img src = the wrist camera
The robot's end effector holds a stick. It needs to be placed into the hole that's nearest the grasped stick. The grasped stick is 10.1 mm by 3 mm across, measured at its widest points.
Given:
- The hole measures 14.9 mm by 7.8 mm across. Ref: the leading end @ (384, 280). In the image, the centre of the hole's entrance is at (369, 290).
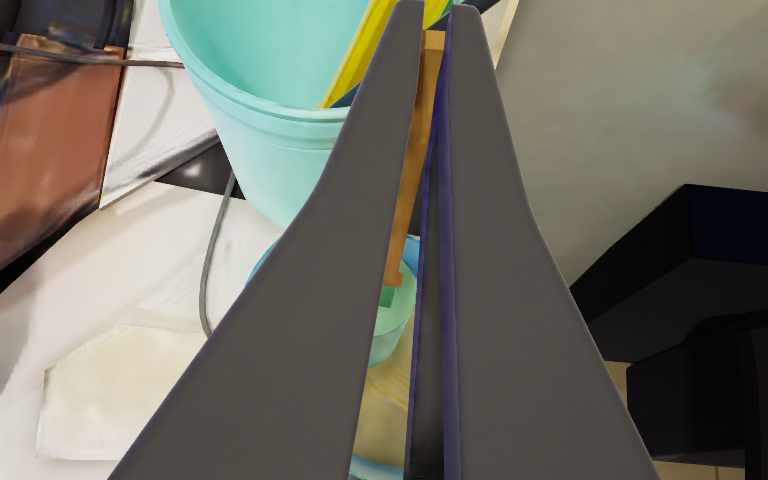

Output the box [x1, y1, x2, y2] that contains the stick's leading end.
[367, 274, 402, 287]
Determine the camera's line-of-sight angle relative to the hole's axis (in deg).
16
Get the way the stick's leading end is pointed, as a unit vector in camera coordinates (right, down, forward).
[-0.05, 0.34, 0.94]
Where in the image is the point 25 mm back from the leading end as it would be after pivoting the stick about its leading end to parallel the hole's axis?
(392, 253)
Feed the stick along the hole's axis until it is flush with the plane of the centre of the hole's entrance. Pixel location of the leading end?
(383, 286)
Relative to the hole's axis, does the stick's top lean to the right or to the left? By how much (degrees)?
1° left
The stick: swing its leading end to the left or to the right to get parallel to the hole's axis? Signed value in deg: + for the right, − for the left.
-1
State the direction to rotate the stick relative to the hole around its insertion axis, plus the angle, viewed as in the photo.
clockwise, 9°
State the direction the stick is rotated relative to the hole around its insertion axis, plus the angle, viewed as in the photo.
counterclockwise, 9°
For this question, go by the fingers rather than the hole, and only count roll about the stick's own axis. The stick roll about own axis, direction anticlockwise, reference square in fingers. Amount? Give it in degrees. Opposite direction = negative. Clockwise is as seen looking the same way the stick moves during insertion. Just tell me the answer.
3
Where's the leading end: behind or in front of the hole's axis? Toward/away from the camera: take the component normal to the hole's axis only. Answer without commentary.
behind
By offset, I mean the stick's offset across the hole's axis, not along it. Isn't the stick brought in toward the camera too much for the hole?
No
